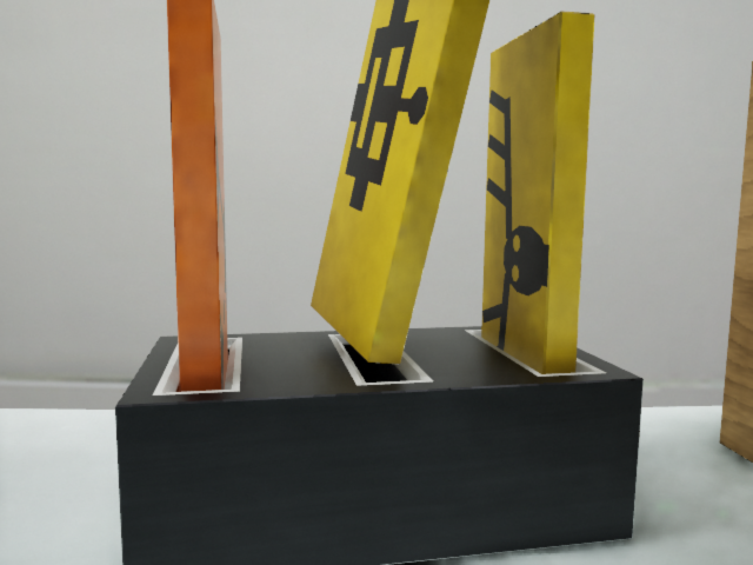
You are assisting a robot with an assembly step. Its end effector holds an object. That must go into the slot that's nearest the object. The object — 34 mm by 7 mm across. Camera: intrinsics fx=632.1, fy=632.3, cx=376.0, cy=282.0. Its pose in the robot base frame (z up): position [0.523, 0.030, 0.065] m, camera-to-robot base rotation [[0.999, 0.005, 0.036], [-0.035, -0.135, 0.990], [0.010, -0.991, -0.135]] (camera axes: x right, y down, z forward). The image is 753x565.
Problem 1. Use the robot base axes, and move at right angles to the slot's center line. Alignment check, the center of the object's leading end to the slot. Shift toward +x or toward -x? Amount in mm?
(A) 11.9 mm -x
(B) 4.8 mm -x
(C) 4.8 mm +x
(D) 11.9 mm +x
C
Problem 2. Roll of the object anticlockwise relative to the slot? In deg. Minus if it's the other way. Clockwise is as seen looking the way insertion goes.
13
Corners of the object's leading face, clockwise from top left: (309, 306), (337, 309), (400, 365), (367, 362)
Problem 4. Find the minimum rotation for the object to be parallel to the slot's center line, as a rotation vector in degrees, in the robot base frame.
[-4, -12, 0]
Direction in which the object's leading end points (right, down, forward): [-0.22, 0.96, 0.19]
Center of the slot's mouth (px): (373, 354)
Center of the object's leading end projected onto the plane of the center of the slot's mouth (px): (350, 355)
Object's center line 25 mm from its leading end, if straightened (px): (351, 211)
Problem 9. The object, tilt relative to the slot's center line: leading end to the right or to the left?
Left
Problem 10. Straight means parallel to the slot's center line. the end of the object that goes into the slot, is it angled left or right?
left
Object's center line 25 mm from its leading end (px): (377, 214)
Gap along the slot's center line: 4.7 mm
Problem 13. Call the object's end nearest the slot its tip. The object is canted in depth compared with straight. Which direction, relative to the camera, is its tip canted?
Away from the camera
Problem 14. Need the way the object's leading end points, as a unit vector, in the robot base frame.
[-0.21, 0.07, -0.98]
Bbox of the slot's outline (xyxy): [336, 334, 422, 382]
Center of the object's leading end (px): (350, 332)
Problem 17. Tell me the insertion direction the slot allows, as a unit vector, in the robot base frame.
[0.00, 0.00, -1.00]
